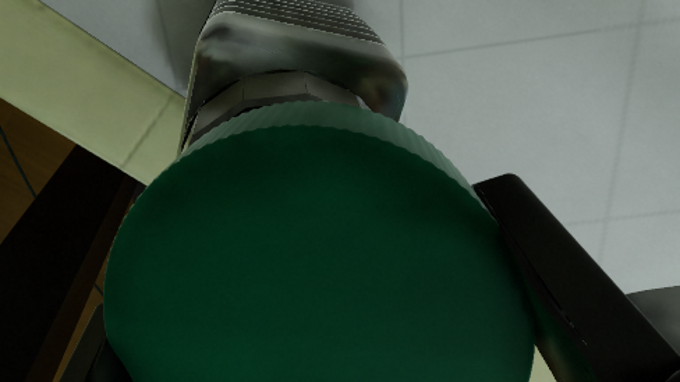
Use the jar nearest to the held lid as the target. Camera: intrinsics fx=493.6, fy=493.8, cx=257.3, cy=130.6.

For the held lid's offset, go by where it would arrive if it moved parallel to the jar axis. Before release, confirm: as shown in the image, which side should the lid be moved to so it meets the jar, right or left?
Left
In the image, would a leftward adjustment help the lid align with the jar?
Yes
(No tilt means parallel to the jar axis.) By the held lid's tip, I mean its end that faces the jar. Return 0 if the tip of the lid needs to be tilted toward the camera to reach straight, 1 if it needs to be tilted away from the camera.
0
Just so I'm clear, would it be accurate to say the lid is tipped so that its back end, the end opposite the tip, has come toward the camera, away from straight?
Yes
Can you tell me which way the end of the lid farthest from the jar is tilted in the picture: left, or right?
Left
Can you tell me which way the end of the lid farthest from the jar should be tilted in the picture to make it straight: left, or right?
Right
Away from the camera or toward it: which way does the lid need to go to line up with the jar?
away
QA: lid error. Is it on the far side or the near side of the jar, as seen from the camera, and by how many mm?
Near side, 5.8 mm
